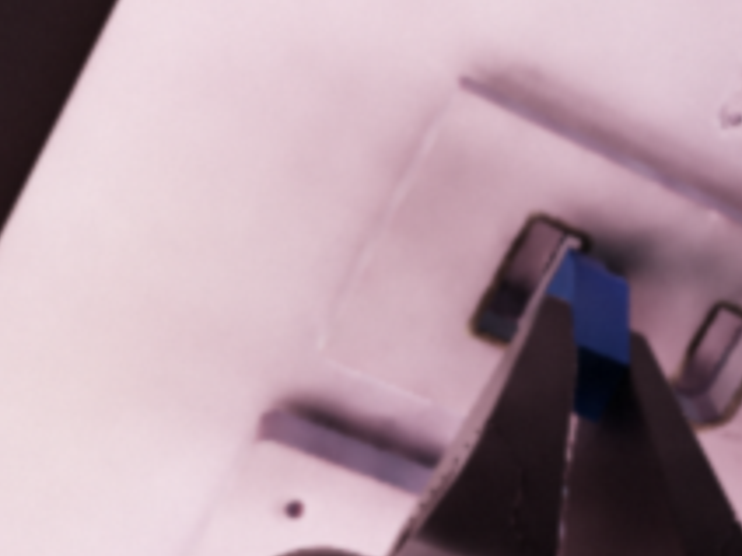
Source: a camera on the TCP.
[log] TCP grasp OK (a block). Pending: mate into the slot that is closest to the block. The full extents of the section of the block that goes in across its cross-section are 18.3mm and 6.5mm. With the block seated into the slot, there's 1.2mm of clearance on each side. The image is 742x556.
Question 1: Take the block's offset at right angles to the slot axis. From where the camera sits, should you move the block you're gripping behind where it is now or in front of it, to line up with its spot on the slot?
In front

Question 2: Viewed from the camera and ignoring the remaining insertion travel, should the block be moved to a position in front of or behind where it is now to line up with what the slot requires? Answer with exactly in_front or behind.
in_front

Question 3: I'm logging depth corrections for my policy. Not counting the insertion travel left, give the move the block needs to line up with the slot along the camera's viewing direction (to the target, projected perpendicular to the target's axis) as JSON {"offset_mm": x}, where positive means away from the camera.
{"offset_mm": -4.1}

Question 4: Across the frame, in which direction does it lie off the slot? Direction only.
right

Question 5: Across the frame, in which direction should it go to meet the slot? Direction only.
left
